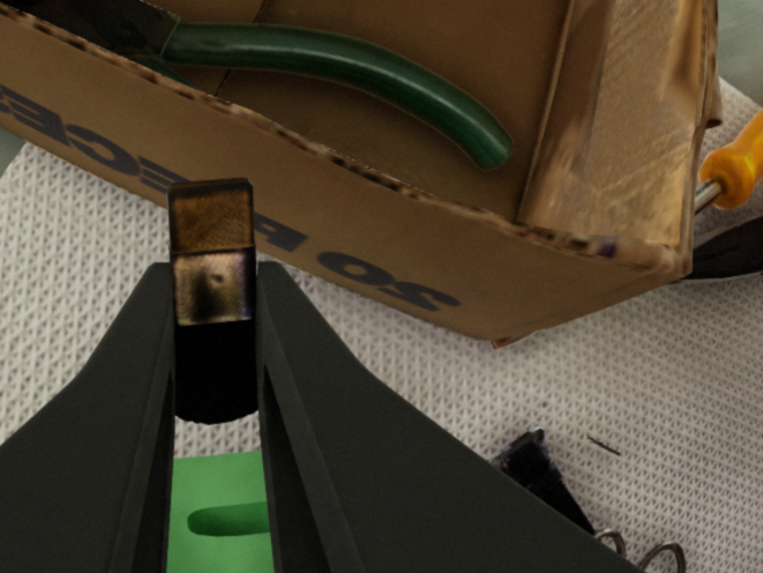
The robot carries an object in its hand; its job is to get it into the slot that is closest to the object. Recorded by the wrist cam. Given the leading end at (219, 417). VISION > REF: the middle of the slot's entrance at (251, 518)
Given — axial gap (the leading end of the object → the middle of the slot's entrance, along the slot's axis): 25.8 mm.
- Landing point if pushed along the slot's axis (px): (219, 525)
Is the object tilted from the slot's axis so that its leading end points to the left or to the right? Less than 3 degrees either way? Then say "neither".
neither
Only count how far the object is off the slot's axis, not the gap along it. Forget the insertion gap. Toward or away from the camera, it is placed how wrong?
Too much toward the camera
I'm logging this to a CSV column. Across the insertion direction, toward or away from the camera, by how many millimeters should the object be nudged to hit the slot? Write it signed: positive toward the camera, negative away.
-2
